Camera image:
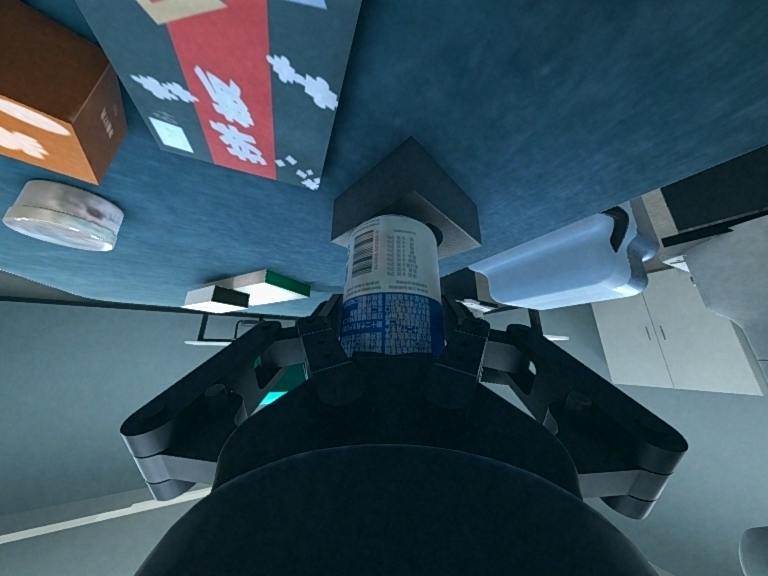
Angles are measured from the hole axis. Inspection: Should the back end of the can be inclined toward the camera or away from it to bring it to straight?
The back end should be inclined 6° away from the camera.

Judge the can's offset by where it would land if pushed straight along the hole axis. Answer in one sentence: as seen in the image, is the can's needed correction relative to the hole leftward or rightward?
Its needed correction is rightward.

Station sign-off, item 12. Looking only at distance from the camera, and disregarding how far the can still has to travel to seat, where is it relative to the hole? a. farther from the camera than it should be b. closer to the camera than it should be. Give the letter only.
b

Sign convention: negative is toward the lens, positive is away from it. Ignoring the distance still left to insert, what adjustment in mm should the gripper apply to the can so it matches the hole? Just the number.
30
